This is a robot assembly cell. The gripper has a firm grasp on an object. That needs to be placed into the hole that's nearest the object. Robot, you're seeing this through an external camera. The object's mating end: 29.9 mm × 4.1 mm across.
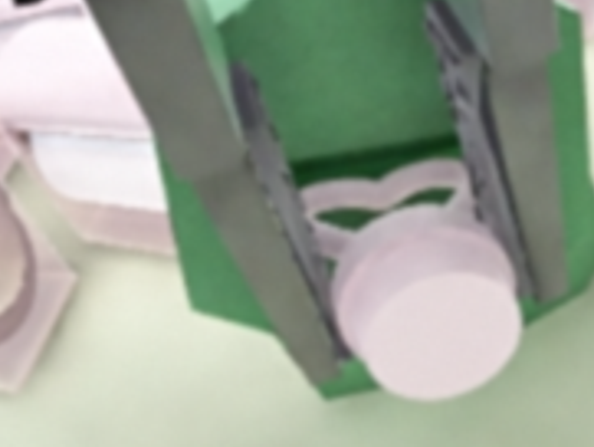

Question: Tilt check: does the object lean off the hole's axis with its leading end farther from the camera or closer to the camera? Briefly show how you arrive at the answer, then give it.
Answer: Leading end at x=373, y=178
30 mm back along its center line: x=423, y=293
If it were straight, that would be at x=415, y=277
The difference has a component of 19.2 px farther from the camera
At about 6.88 px/mm, that's 19.2 / 6.88 = 2.8 mm
Its back end leans asin(2.8 / 30) = 5° that way, so its leading end points closer to the camera
=> closer
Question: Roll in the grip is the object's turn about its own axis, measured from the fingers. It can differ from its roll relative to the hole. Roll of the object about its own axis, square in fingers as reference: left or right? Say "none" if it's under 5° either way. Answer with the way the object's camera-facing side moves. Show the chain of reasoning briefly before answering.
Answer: Across its leading end, its midline runs from x=294, y=195 to x=452, y=161
Square in the fingers, that would run from x=297, y=205 to x=450, y=151
So it's rolled about 9° right
=> right
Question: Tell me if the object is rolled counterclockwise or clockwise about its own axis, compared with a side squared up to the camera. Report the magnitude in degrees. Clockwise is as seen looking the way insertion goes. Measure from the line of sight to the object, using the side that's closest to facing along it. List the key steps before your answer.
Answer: Across its leading end, its midline runs from x=294, y=195 to x=452, y=161
Square to the camera, that would run from x=298, y=209 to x=448, y=147
So it's rolled about 12° clockwise
=> clockwise, 12°
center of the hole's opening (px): x=383, y=170
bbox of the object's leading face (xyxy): [294, 155, 451, 201]
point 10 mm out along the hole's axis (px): x=395, y=198
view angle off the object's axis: 31°
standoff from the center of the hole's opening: 0.6 mm
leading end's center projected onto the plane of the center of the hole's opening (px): x=373, y=177
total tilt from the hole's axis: 5°
